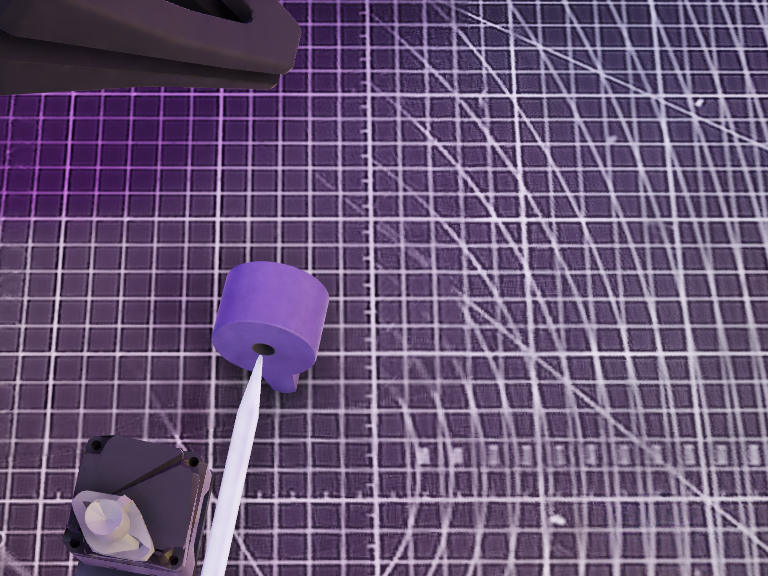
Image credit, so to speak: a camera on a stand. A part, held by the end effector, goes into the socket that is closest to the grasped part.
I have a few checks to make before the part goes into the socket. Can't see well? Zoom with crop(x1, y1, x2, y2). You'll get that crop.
crop(210, 320, 340, 450)
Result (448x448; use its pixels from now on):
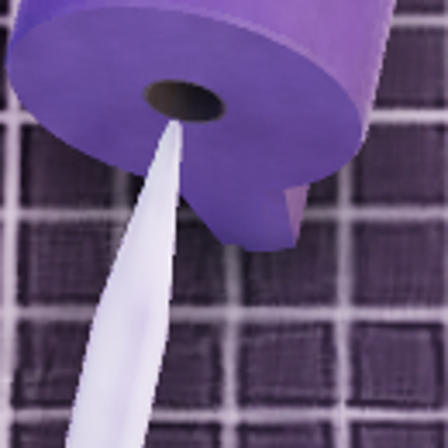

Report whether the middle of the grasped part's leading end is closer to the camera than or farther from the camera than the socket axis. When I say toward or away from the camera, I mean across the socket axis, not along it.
closer
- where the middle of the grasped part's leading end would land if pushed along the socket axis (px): [182, 92]
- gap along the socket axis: 3 mm
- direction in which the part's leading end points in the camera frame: [0.17, -0.90, 0.40]
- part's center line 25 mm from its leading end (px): [116, 393]
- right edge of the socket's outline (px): [223, 110]

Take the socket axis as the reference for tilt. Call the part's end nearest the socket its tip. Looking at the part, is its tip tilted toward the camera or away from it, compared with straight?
toward

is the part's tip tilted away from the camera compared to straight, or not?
no
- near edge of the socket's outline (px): [189, 83]
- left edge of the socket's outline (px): [146, 92]
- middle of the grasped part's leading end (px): [175, 122]
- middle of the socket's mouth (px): [184, 101]

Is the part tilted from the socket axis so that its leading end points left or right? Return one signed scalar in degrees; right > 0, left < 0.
-1
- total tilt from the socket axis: 7°
